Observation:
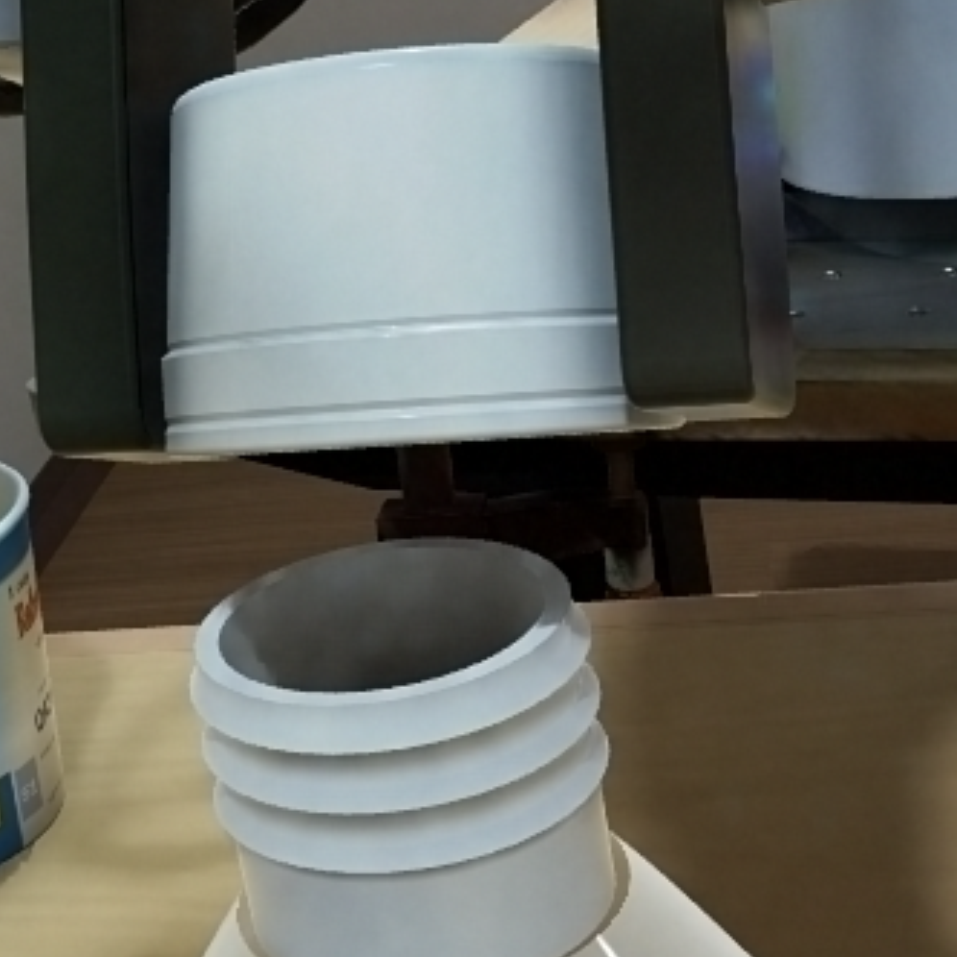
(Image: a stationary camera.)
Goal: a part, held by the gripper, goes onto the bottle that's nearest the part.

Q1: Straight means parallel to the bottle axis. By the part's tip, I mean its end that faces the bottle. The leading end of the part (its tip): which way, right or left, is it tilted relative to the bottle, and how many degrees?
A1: Left, 6.5°

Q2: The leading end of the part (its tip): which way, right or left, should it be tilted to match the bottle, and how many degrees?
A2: Right, 6.5°

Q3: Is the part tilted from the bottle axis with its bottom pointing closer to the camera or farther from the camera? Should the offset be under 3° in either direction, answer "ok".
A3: closer

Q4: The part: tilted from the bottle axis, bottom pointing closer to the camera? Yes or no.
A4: yes

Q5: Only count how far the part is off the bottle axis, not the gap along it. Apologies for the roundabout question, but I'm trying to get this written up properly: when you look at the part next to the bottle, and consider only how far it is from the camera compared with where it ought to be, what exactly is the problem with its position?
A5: It's too close to the camera

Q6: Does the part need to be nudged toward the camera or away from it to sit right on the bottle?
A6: Away from it
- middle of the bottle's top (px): [379, 615]
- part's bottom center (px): [421, 443]
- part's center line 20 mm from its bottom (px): [400, 133]
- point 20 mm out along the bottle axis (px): [326, 334]
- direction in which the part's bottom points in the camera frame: [0.06, 1.00, -0.03]
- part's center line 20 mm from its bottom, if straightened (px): [367, 144]
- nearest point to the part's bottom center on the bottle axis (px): [348, 451]
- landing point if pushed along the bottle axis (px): [450, 609]
